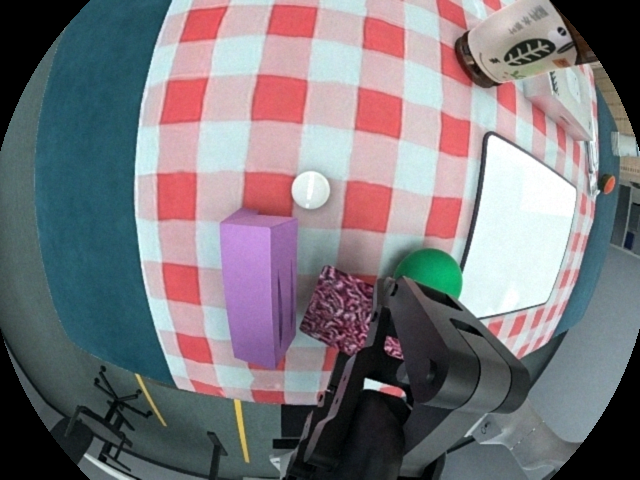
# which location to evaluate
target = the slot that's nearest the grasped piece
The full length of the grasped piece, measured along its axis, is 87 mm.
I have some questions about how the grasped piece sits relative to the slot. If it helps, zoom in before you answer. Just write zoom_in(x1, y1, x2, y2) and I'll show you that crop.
zoom_in(260, 220, 390, 350)
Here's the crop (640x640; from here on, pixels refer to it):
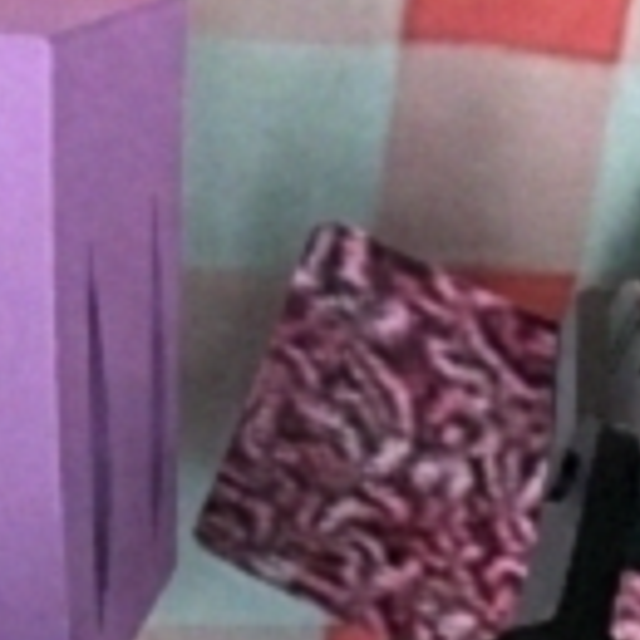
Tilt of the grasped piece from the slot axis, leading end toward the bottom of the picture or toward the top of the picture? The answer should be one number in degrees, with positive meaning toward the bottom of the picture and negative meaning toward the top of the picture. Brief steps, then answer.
Leading end at [251, 387]
30 mm back along its center line: [448, 484]
If it were straight, that would be at [469, 419]
The difference has a component of 67.5 px toward the bottom of the picture
At about 7.4 px/mm, that's 67.5 / 7.4 = 9.1 mm
Its tail end leans asin(9.1 / 30) = 18° that way, so its leading end points toward the top of the picture
Final answer: -18
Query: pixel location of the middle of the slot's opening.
[158, 374]
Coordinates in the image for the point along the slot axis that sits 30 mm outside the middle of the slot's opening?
[369, 408]
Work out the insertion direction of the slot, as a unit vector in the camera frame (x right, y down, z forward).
[-0.97, -0.10, 0.22]
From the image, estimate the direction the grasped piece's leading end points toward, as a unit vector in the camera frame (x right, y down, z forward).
[-0.89, -0.40, 0.23]
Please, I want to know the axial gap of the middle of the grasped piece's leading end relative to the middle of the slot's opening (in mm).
13.4 mm
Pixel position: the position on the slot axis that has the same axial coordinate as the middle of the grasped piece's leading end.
[250, 390]
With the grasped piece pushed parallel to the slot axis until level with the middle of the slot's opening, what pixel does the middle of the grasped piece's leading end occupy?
[159, 371]
